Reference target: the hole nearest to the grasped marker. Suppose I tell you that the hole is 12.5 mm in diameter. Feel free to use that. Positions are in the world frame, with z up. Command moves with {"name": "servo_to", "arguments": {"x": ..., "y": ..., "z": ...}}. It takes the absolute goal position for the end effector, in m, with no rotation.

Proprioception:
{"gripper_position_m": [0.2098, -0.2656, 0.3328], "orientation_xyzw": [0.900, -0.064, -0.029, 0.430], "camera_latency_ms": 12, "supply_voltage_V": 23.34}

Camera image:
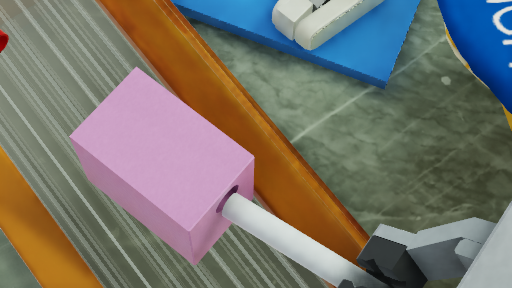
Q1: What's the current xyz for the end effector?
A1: [0.2098, -0.2656, 0.3328]
